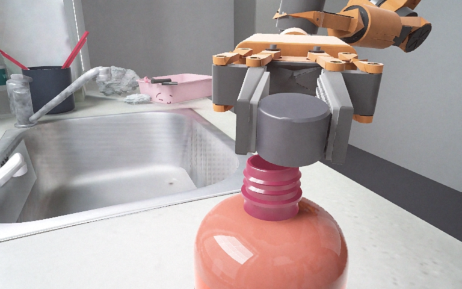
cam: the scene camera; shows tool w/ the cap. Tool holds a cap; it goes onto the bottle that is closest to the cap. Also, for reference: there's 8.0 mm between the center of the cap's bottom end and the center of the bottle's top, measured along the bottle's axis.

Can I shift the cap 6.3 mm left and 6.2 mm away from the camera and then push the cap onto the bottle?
No. Swing the cap's tail end 10° away from the camera, pivoting on its bottom. Then make that move, and slide it straight on.
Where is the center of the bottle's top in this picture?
(272, 161)
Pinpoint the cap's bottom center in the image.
(288, 149)
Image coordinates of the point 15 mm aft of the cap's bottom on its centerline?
(292, 113)
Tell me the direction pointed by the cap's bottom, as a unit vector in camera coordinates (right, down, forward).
[0.01, 0.87, 0.49]
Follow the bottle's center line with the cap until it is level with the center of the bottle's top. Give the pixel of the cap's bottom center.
(287, 168)
